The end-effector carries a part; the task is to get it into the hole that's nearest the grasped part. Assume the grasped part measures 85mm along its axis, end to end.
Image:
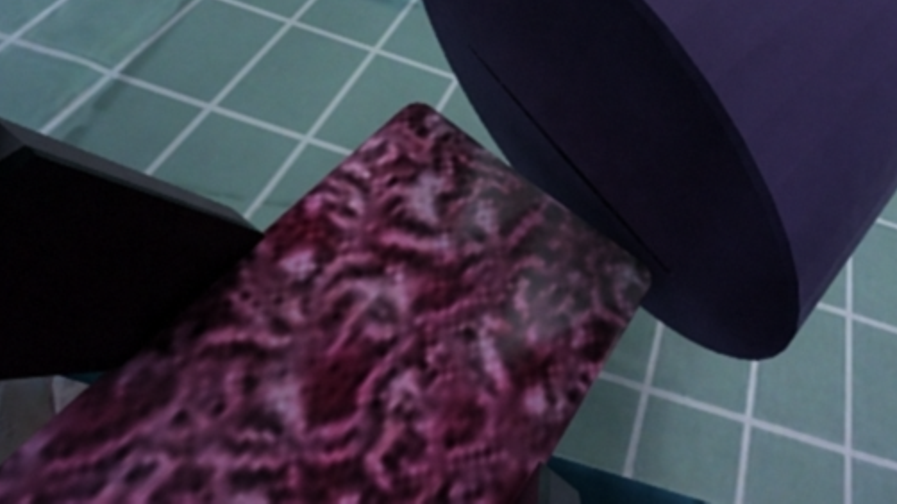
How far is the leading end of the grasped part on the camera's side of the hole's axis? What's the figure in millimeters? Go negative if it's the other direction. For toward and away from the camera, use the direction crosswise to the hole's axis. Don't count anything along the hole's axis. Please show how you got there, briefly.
Leading end at (533, 183), hole at (562, 154)
Gap along the axis ≈ 5.8 mm
Pushed straight in, it lands at (558, 164)
Its miss has a component of 9.5 px away from the camera
Scale that way ≈ 1.52 px/mm
Offset = 9.5 / 1.52 = 6.2 mm
So: -6.2
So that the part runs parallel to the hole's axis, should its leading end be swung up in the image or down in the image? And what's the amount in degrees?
13 degrees down
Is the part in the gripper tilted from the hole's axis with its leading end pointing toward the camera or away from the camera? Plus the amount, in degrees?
2 degrees away
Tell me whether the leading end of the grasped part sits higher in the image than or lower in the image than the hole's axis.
Lower
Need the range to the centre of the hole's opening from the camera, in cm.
7.9 cm
